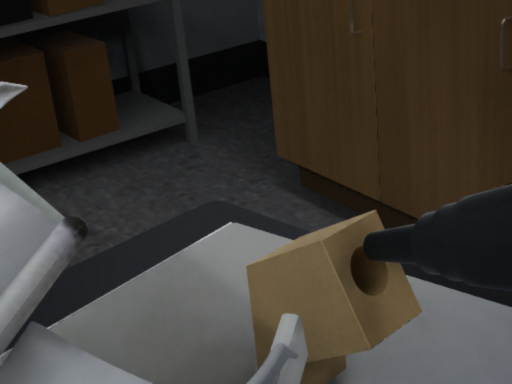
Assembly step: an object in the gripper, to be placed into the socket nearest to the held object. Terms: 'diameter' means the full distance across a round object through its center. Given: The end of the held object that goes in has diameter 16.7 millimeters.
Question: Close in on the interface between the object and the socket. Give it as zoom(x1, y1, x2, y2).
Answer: zoom(260, 134, 510, 384)
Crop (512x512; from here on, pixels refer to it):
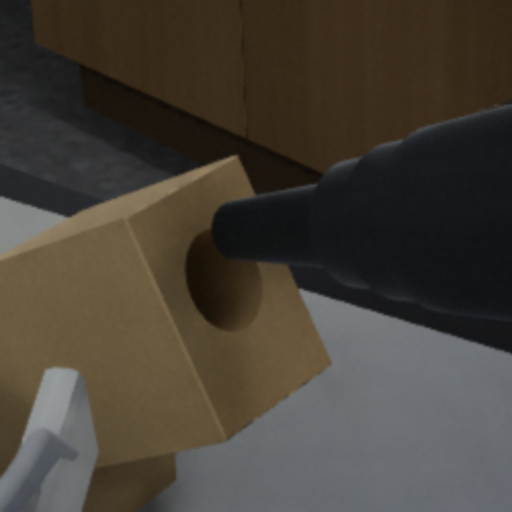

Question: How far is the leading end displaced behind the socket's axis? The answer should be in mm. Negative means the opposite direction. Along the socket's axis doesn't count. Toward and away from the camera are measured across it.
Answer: -1.3

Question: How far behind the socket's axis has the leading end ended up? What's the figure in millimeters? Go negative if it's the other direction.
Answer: -1.3

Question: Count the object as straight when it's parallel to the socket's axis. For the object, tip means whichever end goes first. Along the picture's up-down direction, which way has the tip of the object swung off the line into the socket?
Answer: Upward

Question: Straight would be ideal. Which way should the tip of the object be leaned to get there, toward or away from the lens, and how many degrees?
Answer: Toward the lens, 9°

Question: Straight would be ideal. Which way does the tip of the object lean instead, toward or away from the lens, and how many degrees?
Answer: Away from the lens, 9°

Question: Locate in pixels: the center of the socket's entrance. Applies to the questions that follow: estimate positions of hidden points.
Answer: (224,279)

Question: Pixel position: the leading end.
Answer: (234,230)

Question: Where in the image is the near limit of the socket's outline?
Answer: (188,290)

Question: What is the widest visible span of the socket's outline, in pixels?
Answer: 107 px

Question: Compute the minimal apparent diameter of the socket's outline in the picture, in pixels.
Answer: 73 px

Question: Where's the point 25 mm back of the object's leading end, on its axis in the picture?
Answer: (336,224)

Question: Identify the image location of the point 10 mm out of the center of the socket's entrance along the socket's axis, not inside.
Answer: (266,267)

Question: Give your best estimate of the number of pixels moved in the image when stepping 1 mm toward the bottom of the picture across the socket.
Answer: 5.9

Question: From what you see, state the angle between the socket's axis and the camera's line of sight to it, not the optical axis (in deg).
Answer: 47°

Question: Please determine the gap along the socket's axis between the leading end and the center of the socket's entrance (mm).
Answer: 6.9 mm

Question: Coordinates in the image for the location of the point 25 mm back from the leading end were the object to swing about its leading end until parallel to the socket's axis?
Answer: (345,195)

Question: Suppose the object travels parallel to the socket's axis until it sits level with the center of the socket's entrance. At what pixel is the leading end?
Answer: (206,239)
